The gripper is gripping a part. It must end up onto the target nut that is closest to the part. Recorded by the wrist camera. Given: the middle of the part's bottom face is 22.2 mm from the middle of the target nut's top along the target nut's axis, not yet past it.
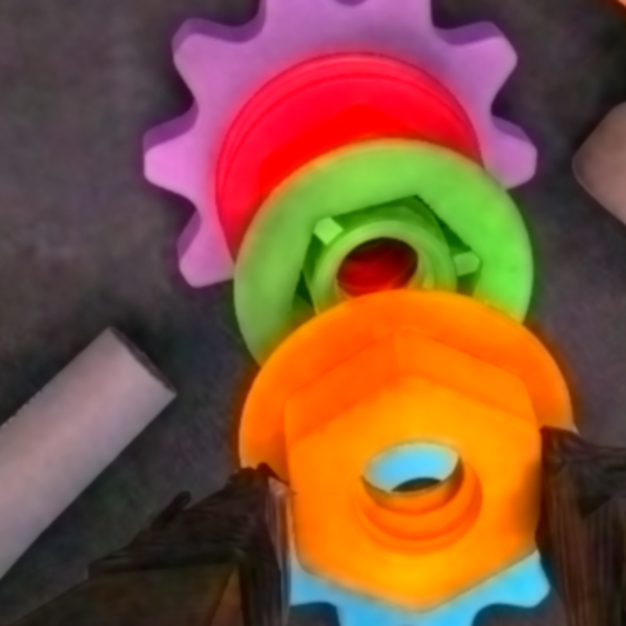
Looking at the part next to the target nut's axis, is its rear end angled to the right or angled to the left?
Left

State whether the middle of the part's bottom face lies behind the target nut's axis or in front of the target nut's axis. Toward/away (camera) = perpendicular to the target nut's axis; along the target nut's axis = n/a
Behind

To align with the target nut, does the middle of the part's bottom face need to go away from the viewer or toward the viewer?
Toward
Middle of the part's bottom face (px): (405, 437)
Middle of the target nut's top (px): (386, 289)
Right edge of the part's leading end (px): (566, 387)
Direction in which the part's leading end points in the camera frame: [-0.04, -0.52, 0.86]
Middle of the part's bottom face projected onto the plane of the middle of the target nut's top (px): (375, 346)
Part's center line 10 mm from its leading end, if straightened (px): (422, 486)
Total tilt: 4 deg
